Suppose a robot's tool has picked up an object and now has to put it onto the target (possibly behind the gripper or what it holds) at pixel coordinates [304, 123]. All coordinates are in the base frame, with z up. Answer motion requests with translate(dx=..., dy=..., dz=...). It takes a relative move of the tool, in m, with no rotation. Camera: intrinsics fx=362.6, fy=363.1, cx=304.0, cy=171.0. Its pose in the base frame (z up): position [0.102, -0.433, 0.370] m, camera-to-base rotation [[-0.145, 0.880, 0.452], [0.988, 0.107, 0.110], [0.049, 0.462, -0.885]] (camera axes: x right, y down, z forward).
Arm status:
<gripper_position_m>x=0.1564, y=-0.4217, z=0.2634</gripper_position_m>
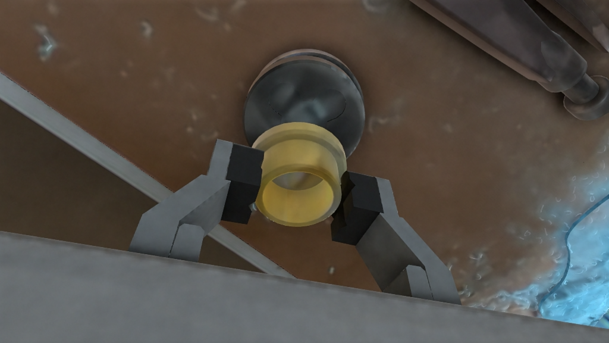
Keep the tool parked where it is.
translate(dx=0.0000, dy=0.0000, dz=0.0000)

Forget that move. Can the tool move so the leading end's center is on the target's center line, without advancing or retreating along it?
translate(dx=-0.0060, dy=0.0028, dz=0.0000)
